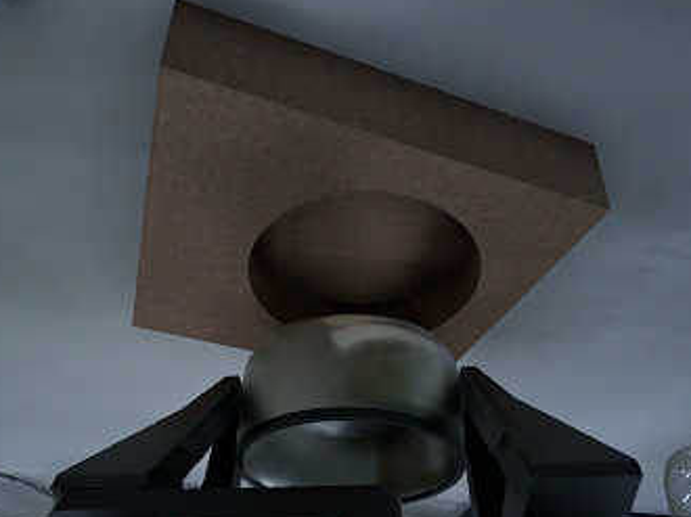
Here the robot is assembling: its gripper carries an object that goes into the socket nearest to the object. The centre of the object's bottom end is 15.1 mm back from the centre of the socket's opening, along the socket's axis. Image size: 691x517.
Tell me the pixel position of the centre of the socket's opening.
(362, 280)
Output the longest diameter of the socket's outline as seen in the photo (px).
233
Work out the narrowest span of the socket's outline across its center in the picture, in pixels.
153
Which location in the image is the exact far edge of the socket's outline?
(361, 345)
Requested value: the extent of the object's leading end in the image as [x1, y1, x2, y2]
[256, 306, 446, 411]
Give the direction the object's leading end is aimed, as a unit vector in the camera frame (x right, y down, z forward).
[0.04, -0.88, 0.48]
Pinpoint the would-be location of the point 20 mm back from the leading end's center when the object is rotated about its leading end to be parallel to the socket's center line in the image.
(349, 418)
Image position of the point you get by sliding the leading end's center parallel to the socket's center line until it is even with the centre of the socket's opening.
(351, 329)
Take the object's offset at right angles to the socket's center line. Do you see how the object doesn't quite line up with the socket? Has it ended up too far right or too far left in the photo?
It's ended up too far left.
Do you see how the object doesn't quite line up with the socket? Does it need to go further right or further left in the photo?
It needs to go further right.
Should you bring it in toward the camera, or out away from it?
In toward the camera
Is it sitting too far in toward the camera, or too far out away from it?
Too far out away from it
